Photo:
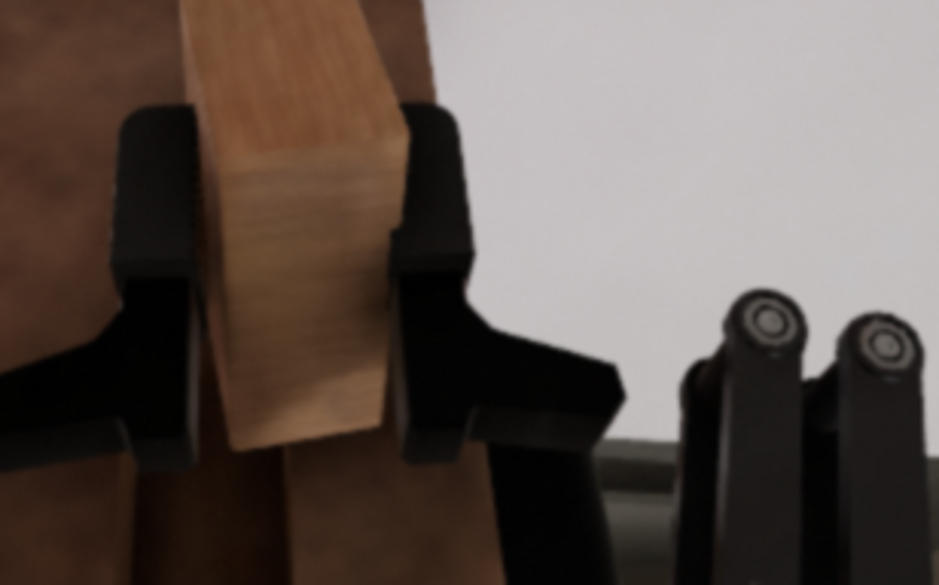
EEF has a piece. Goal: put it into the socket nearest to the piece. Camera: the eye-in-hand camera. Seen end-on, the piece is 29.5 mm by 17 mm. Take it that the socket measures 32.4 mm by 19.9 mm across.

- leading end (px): (283, 335)
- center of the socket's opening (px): (204, 464)
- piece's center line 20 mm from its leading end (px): (283, 220)
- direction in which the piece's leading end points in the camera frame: [-0.02, 0.75, 0.66]
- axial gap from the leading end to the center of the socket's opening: 9.4 mm
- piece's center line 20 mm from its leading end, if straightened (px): (286, 248)
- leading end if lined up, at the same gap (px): (202, 433)
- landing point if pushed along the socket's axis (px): (281, 369)

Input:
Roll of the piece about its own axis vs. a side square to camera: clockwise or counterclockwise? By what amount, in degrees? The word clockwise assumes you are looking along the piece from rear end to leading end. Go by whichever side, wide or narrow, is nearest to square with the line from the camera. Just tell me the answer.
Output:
10.8° counterclockwise

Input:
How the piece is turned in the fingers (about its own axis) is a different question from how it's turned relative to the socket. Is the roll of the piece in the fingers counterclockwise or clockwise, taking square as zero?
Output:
counterclockwise

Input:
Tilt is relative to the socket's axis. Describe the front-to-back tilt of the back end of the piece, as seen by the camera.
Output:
Leaning away from the camera

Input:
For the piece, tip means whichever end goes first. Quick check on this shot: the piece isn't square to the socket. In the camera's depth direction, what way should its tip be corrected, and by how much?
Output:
Away from the camera, 10.8°

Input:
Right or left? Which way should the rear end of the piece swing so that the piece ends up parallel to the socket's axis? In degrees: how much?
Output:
0.6° right

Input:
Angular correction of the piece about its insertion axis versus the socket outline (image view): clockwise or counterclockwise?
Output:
clockwise

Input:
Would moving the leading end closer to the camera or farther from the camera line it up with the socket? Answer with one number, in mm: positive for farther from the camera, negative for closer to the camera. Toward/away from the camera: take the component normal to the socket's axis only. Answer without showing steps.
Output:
-11.8

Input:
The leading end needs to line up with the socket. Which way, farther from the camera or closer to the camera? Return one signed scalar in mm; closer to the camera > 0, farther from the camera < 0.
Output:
+11.8
